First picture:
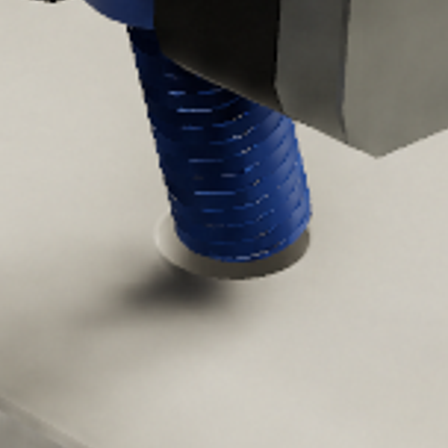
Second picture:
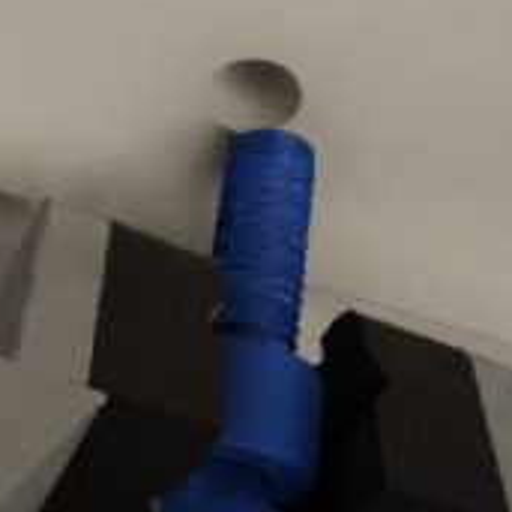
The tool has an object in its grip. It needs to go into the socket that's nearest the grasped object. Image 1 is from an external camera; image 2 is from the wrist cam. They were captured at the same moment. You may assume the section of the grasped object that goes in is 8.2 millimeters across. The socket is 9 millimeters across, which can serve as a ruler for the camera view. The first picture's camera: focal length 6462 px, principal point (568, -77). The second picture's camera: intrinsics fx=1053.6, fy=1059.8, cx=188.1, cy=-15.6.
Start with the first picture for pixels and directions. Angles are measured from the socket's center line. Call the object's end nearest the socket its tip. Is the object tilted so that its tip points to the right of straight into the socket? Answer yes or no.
yes
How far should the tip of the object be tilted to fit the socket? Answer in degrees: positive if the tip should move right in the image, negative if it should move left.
-11°
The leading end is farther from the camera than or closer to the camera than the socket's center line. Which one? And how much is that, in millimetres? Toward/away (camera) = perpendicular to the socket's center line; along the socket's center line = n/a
closer, 3.9 mm
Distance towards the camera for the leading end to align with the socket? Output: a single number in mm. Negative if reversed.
-3.9
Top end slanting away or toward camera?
toward
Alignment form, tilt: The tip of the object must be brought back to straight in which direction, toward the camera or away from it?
The tip must be brought back 9° toward the camera.
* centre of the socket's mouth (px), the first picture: (232, 235)
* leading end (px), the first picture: (244, 220)
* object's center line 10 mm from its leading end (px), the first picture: (215, 94)
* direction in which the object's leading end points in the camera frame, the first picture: [0.14, 0.76, 0.63]
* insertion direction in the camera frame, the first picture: [-0.05, 0.86, 0.51]
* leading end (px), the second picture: (272, 153)
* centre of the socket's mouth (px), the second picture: (251, 98)
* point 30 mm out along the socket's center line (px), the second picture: (260, 390)
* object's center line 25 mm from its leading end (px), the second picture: (235, 429)
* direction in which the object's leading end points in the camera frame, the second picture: [0.17, -0.74, 0.65]
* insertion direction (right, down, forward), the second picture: [0.03, -0.59, 0.80]
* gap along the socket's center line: 3.7 mm
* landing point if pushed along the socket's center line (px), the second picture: (271, 125)
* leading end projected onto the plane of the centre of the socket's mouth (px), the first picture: (243, 272)
